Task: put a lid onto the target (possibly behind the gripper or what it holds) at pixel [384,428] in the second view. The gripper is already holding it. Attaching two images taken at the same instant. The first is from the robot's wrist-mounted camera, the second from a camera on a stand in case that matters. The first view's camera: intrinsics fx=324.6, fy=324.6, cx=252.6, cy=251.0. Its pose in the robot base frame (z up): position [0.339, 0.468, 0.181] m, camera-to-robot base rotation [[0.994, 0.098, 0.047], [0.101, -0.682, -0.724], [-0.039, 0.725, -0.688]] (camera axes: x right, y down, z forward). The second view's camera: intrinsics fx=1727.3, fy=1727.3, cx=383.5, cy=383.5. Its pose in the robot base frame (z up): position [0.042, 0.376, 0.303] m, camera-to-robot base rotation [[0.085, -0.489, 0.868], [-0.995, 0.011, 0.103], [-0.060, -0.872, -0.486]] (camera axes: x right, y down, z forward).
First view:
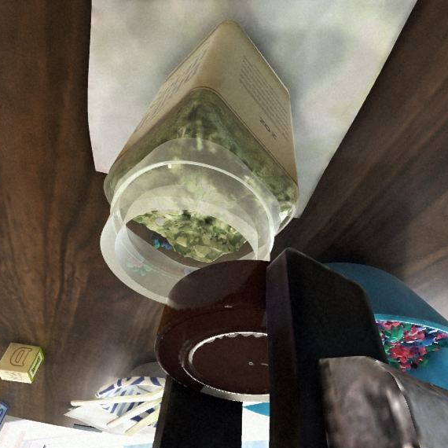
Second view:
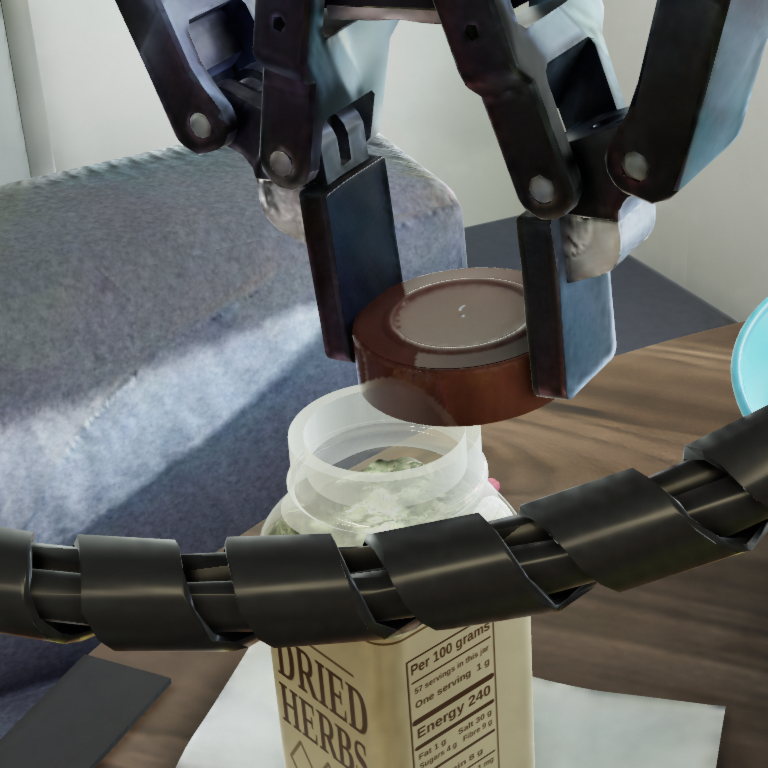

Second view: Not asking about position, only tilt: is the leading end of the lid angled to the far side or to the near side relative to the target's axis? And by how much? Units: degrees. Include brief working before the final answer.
If it were straight, the lid would be seen about 61° from end-on
It's seen about 61° from end-on
Its tail end leans 61 - 61 = 0°
Answer: 0°

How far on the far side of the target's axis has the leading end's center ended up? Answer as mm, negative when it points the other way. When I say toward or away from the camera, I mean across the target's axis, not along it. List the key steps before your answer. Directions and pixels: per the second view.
The second view: leading end at (468, 370), target at (384, 428)
The first view: leading end at (253, 320), target at (186, 263)
Let g be the gap along the axis, d the offset away from the second view's camera, and s the offset to the right in the second view
s ≈ 17.2 mm
In the second view it looks 10.6 mm out along the axis: 0.86 g + 0.51 d - 0.02 s = 10.6
In the first view it looks 19.6 mm across the axis (right is positive): 0.96 d + 0.28 s = 19.6
Solving: g = 3.6 mm, d = 15.4 mm
Answer: 15.4

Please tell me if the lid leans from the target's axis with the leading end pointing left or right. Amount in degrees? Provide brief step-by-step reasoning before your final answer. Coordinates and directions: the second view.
Leading end at (468, 370)
10 mm back along its center line: (464, 325)
If it were straight, that would be at (466, 325)
The difference has a component of 2.7 px left
At about 5.07 px/mm, that's 2.7 / 5.07 = 0.5 mm
Its tail end leans asin(0.5 / 10) = 3° that way, so its leading end points right
Answer: 3° right
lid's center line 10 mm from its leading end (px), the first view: (251, 355)
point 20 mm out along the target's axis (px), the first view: (167, 344)
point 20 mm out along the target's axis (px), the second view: (378, 337)
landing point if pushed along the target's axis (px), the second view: (469, 385)
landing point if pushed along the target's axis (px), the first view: (253, 308)
